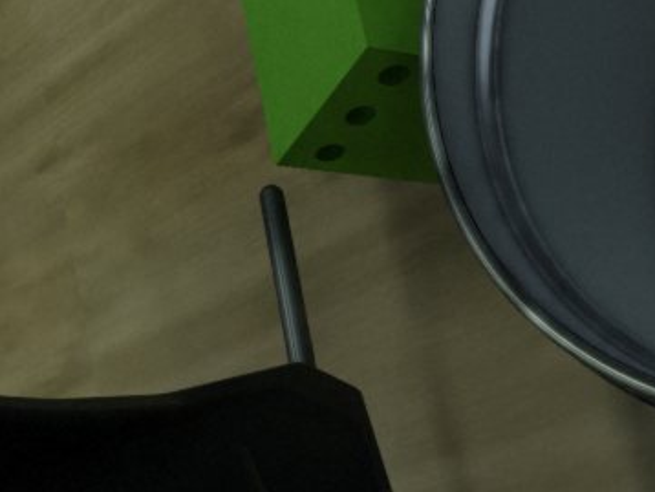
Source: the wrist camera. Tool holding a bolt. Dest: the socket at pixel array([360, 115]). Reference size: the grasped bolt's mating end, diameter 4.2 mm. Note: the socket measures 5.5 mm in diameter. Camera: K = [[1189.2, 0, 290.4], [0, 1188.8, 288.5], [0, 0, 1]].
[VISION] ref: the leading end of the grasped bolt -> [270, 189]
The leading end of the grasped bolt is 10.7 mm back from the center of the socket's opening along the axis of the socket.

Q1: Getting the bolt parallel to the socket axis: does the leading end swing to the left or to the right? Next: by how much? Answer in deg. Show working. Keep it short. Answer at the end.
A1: Leading end at [270, 189]
30 mm back along its center line: [299, 349]
If it were straight, that would be at [301, 348]
The difference has a component of 1.9 px to the left
At about 6.28 px/mm, that's 1.9 / 6.28 = 0.3 mm
Its rear end leans asin(0.3 / 30) = 1° that way, so its leading end points to the right
So: left, 1°
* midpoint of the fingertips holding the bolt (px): [301, 405]
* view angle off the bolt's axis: 60°
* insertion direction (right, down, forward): [-0.17, -0.88, 0.44]
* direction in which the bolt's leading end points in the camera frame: [-0.16, -0.89, 0.43]
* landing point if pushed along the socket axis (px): [260, 137]
